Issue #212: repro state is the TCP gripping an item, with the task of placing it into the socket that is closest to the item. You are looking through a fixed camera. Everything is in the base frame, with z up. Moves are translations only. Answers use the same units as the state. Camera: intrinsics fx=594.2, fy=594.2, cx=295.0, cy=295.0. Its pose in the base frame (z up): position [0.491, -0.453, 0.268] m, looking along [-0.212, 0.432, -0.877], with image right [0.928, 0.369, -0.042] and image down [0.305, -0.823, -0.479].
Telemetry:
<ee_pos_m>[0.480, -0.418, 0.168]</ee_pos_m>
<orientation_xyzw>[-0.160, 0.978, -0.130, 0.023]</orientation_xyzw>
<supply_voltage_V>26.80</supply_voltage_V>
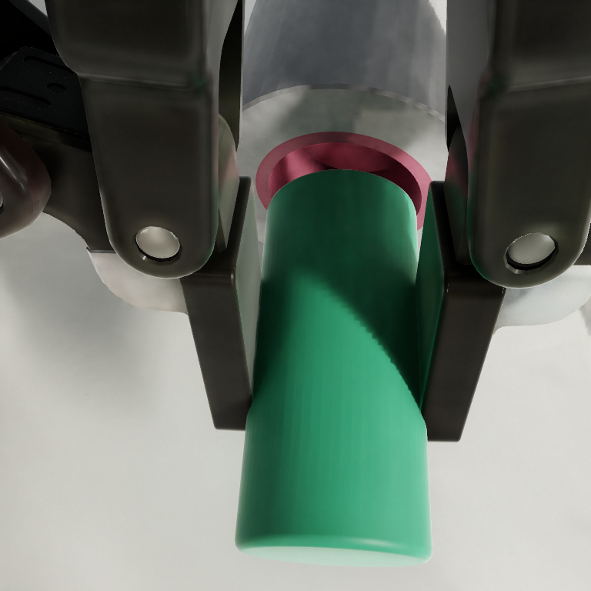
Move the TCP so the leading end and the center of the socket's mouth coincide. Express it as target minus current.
[-0.001, 0.004, 0.000]

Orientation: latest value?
[-0.160, 0.978, -0.130, 0.023]

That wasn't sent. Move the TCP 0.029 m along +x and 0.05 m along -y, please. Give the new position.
[0.509, -0.468, 0.168]
